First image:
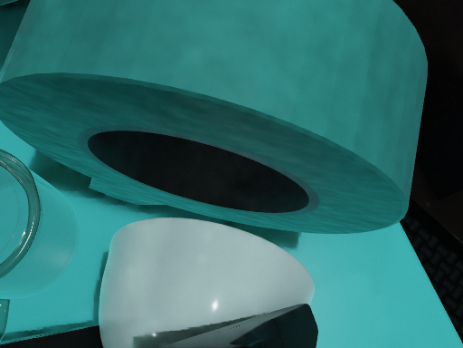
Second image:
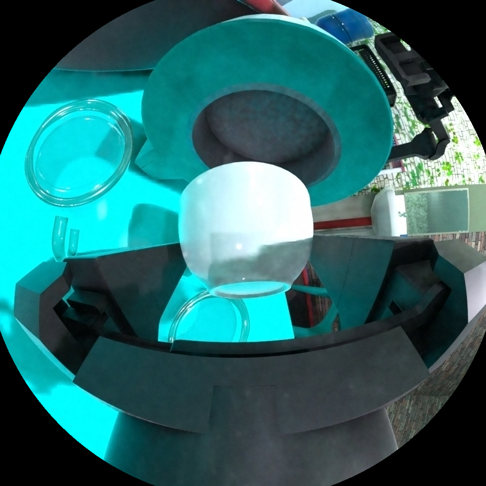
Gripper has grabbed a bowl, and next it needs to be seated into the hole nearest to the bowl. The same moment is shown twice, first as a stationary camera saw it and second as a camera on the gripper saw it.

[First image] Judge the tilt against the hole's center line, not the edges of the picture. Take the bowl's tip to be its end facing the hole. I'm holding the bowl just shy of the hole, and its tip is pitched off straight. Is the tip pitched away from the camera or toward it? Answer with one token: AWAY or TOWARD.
AWAY
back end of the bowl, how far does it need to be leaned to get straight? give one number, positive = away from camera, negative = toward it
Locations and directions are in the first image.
+19°
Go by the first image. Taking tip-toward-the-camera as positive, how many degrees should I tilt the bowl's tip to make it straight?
19 degrees
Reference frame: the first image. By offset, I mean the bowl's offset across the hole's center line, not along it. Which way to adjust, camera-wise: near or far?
Near.
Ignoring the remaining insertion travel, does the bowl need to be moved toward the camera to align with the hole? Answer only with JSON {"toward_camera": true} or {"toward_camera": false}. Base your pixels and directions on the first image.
{"toward_camera": true}
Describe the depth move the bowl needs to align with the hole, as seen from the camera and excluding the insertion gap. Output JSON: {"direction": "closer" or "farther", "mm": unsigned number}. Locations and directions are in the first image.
{"direction": "closer", "mm": 20.2}
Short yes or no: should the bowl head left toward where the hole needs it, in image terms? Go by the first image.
Yes
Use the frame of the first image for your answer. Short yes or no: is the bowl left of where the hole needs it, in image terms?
No
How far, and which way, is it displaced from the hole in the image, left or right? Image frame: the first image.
14.1 mm right
